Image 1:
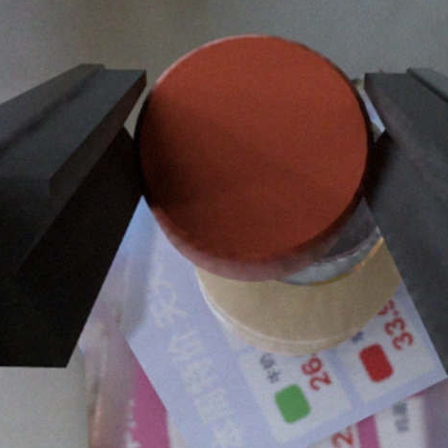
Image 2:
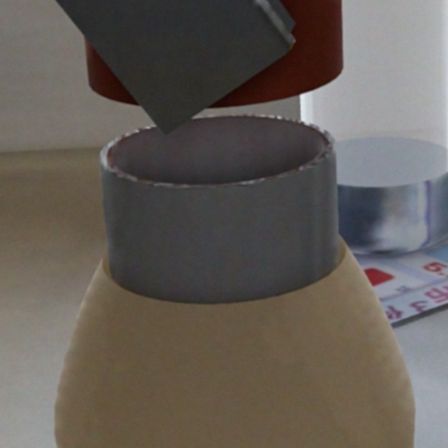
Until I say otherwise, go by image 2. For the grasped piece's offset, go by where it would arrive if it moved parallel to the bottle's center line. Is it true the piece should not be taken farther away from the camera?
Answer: Yes
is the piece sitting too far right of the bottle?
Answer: yes
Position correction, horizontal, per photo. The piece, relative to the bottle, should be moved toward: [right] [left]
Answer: Left
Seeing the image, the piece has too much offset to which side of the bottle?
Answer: The right
